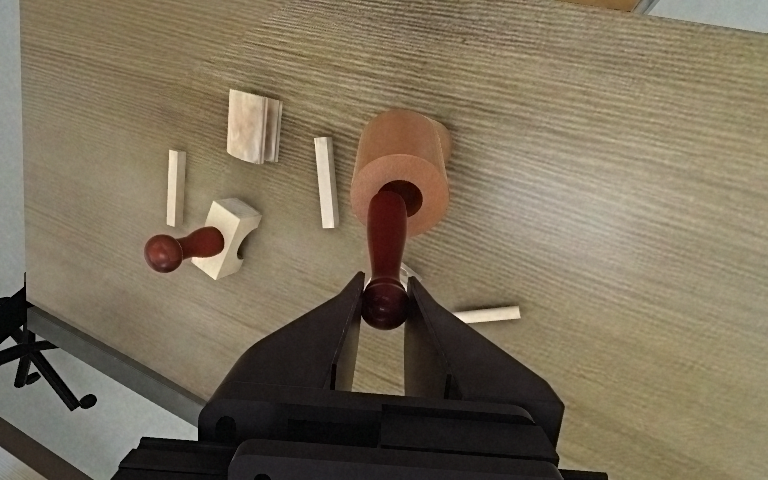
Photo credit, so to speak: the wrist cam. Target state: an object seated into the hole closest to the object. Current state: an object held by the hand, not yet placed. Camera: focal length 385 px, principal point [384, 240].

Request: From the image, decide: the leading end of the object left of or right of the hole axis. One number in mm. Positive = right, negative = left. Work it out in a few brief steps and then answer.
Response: Leading end at [387, 205], hole at [399, 200]
Gap along the axis ≈ 1.4 mm
Pushed straight in, it lands at [387, 204]
Its miss has a component of 11.9 px left
Scale that way ≈ 2.04 px/mm
Offset = 11.9 / 2.04 = 5.8 mm
=> -5.8
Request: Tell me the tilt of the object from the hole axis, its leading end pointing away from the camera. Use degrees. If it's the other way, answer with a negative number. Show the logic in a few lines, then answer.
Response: If it were straight, the object would be seen about 34° from end-on
It's seen about 35° from end-on
Its rear end leans 35 - 34 = 1° away from the camera, so its leading end points toward the camera
=> -1
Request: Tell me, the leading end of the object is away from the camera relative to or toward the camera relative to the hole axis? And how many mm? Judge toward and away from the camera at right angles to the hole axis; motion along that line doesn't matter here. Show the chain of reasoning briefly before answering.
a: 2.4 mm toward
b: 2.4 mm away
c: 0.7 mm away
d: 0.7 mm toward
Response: Leading end at [387, 205], hole at [399, 200]
Gap along the axis ≈ 1.4 mm
Pushed straight in, it lands at [387, 204]
Its miss has a component of 4.1 px away from the camera
Scale that way ≈ 1.7 px/mm
Offset = 4.1 / 1.7 = 2.4 mm
=> b
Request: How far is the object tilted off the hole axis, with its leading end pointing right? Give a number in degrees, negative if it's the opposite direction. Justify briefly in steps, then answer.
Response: Leading end at [387, 205]
50 mm back along its center line: [384, 278]
If it were straight, that would be at [384, 278]
The difference has a component of 0.6 px right
At about 2.56 px/mm, that's 0.6 / 2.56 = 0.2 mm
Its rear end leans asin(0.2 / 50) = 0° that way
=> 0
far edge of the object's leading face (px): [387, 220]
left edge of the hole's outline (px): [376, 199]
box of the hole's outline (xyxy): [376, 179, 422, 218]
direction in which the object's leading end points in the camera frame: [0.03, -0.64, 0.77]
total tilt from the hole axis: 0°
